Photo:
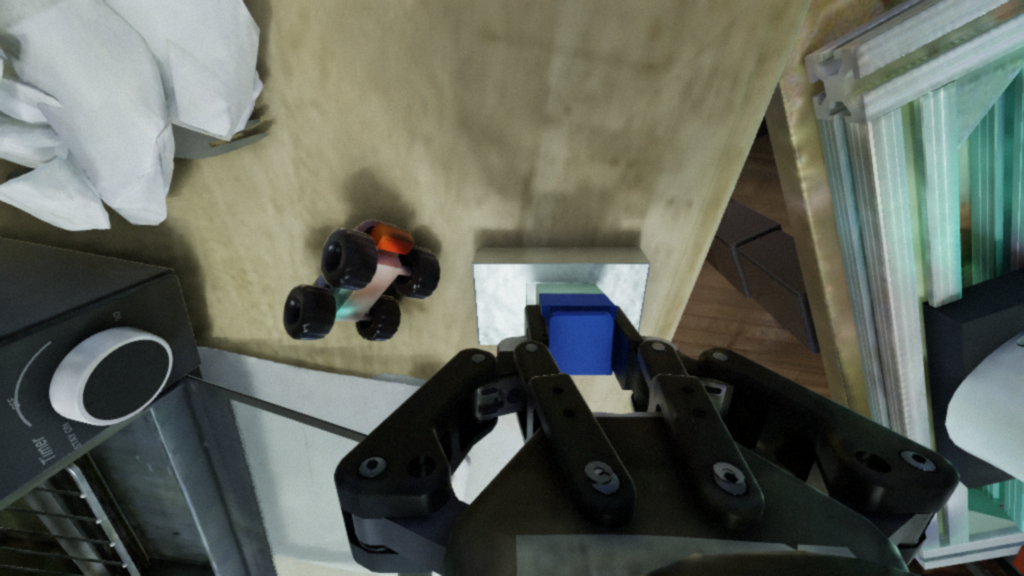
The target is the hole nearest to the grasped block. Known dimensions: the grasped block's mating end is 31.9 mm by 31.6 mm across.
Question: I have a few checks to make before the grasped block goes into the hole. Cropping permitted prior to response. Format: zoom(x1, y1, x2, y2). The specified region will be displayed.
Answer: zoom(480, 220, 670, 410)
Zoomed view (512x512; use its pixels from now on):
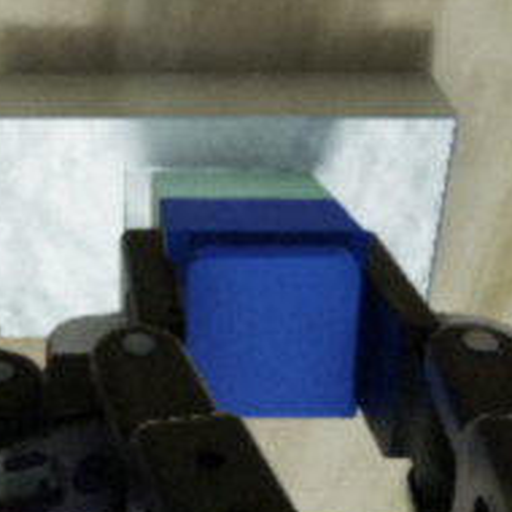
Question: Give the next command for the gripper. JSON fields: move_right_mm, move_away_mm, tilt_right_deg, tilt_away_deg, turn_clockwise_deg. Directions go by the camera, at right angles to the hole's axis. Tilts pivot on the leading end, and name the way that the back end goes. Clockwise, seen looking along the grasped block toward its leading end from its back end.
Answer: {"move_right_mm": -4.8, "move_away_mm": 1.6, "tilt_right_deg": -6, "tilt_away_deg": 13, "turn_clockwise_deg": -1}
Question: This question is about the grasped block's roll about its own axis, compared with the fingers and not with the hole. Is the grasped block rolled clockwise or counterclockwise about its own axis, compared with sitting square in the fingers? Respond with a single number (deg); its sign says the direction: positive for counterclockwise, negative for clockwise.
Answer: 0
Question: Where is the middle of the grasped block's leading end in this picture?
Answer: [228, 248]
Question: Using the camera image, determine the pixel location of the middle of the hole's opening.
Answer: [203, 238]
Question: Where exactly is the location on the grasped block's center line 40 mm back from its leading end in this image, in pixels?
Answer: [266, 324]
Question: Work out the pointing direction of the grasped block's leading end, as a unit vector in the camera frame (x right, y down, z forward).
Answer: [-0.01, -0.23, 0.97]
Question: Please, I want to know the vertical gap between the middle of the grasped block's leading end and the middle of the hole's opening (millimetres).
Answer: 7.5 mm
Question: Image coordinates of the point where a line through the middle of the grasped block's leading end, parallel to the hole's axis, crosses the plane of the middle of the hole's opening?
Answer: [226, 229]
